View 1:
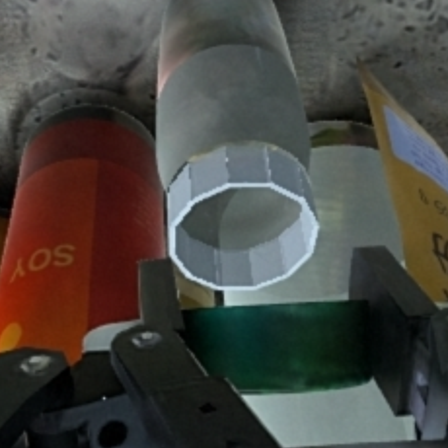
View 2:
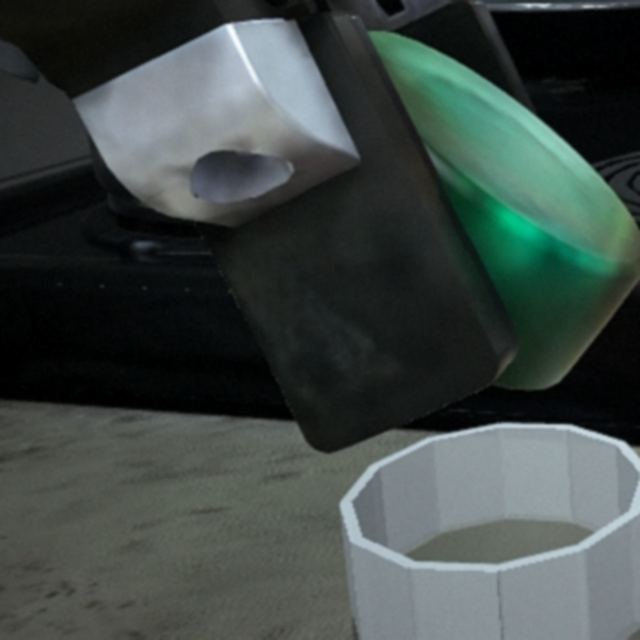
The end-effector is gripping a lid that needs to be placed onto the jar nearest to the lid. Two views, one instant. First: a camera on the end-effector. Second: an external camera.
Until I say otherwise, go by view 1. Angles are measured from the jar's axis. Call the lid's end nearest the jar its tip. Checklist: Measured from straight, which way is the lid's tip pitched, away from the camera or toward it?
The tip is pitched 40° toward the camera.
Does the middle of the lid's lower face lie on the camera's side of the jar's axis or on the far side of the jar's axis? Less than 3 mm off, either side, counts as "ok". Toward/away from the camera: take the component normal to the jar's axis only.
Camera's side
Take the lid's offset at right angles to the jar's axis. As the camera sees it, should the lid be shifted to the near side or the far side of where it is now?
the far side
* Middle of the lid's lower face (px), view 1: (267, 301)
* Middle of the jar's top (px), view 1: (242, 240)
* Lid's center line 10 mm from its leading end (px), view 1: (269, 348)
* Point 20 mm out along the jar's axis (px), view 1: (249, 301)
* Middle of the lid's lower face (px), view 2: (421, 263)
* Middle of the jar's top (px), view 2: (498, 487)
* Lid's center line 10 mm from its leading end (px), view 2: (471, 197)
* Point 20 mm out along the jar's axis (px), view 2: (487, 329)
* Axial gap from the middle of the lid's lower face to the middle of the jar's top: 27.2 mm
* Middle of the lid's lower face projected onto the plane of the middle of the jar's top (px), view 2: (440, 476)
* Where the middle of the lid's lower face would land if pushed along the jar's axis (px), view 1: (255, 215)
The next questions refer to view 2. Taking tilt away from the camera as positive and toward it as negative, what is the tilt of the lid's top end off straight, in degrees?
-11°
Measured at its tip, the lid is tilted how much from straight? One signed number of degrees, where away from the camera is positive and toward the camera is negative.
+11°
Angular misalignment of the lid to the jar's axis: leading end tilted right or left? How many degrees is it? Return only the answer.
39° left
